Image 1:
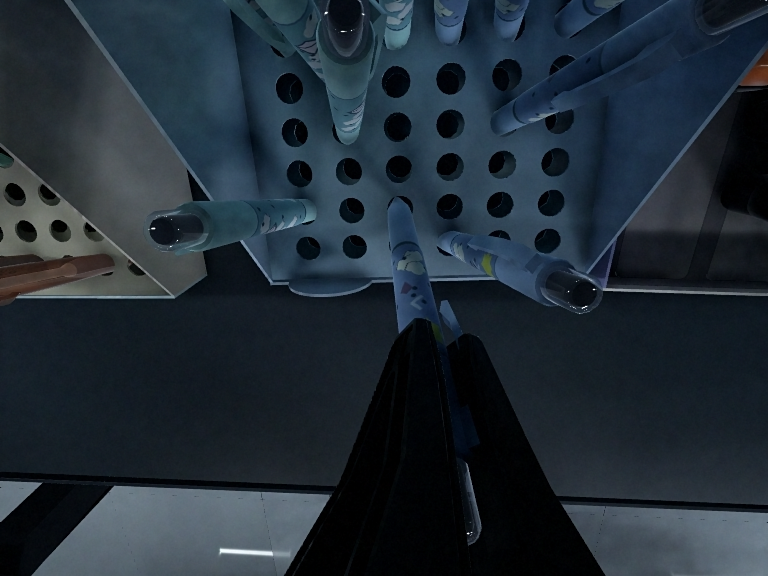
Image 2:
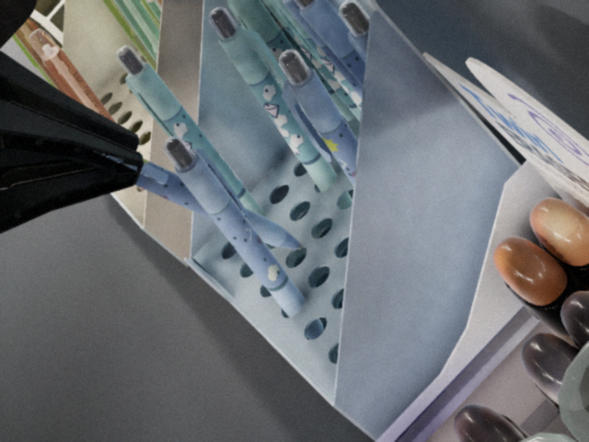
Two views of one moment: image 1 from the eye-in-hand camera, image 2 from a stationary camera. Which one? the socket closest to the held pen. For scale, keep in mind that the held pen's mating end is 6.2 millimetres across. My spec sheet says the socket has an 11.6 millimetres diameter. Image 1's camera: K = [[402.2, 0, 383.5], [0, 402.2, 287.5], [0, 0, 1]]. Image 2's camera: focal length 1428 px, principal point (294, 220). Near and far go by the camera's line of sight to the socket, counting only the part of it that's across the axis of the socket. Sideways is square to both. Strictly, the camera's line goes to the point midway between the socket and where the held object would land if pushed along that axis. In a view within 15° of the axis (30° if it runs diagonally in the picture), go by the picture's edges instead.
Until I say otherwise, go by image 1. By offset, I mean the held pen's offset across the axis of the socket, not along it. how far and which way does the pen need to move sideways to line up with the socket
2 mm right
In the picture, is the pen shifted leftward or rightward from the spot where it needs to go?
It's shifted leftward.
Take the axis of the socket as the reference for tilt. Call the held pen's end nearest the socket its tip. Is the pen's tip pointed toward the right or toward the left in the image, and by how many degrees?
Toward the left, 7°
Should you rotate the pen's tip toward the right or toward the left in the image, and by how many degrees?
Toward the right, 7°
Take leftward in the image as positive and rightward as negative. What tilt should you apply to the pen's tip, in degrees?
-7°
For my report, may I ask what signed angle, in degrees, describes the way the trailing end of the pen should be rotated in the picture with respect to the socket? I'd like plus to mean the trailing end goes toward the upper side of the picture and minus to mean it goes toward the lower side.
+13°
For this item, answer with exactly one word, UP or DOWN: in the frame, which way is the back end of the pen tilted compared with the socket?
DOWN
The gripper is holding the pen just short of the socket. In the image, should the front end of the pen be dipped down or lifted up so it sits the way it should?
down
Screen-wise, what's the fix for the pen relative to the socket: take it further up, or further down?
Take it further down on the screen.
